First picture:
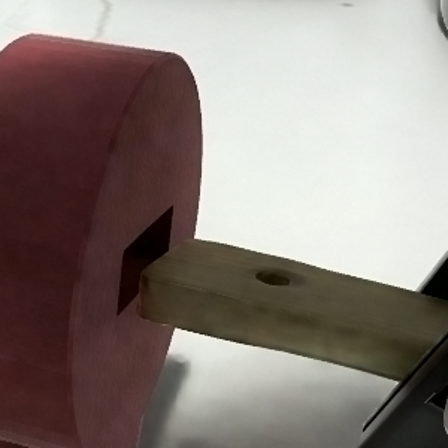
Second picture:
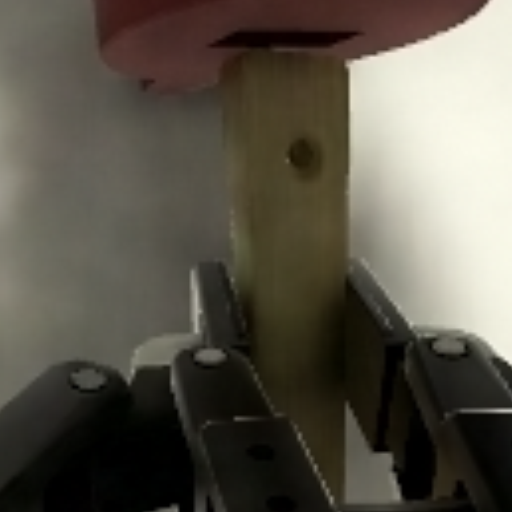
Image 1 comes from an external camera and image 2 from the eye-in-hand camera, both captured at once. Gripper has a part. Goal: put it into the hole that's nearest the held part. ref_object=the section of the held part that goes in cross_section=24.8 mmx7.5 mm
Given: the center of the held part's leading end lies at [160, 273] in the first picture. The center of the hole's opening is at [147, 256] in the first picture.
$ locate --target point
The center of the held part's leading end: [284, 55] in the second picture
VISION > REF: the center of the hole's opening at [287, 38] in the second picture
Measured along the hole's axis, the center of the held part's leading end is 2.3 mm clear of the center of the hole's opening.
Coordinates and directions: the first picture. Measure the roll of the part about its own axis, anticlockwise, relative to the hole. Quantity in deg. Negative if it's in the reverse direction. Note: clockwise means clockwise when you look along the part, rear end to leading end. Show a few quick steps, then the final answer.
Across its leading end, its midline runs from [158, 294] to [162, 252]
Matched to the hole, that would run from [158, 294] to [162, 253]
So it's rolled about 1° clockwise
Final answer: -1

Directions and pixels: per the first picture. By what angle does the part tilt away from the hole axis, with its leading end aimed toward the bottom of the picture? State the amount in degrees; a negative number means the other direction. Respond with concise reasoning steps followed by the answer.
Leading end at [160, 273]
30 mm back along its center line: [334, 314]
If it were straight, that would be at [337, 310]
The difference has a component of 3.6 px toward the bottom of the picture
At about 6.28 px/mm, that's 3.6 / 6.28 = 0.6 mm
Its rear end leans asin(0.6 / 30) = 1° that way, so its leading end points toward the top of the picture
Final answer: -1

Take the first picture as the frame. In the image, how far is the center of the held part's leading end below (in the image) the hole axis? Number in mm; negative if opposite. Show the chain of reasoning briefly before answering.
Leading end at [160, 273], hole at [147, 256]
Gap along the axis ≈ 2.3 mm
Pushed straight in, it lands at [147, 271]
Its miss has a component of 13.9 px toward the bottom of the picture
Scale that way ≈ 5.93 px/mm
Offset = 13.9 / 5.93 = 2.3 mm
Final answer: +2.3

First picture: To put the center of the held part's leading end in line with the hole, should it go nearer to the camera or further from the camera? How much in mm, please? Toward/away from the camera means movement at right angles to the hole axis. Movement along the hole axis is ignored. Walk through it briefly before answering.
The first picture: leading end at [160, 273], hole at [147, 256]
The second picture: leading end at [284, 55], hole at [287, 38]
Let g be the gap along the axis, d the offset away from the first picture's camera, and s the offset downward in the first picture
s ≈ 2.3 mm
In the first picture it looks 2.8 mm out along the axis: 0.97 g + 0.25 d = 2.8
In the second picture it looks -0.8 mm across the axis (right is positive): 0.53 d - 0.85 s = -0.8
Solving: g = 2.3 mm, d = 2.2 mm
Final answer: 2.2 mm nearer

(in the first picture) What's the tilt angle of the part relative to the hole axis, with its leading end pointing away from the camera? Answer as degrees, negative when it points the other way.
+5
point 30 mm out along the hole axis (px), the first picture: [324, 293]
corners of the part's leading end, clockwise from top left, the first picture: [135, 272], [186, 235], [182, 275], [131, 316]
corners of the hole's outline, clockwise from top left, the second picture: [204, 46], [237, 29], [368, 30], [329, 46]
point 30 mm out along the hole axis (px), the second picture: [304, 201]
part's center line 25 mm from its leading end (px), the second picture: [290, 188]
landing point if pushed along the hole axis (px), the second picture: [283, 43]

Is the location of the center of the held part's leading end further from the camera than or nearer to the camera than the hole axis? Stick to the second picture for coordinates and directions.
further

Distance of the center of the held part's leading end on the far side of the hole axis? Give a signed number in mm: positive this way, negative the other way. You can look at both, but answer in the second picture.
+3.2

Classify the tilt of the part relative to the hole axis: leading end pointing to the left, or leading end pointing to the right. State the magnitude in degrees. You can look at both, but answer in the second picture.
3° right

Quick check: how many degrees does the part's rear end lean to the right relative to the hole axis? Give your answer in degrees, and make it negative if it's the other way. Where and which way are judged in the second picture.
-3
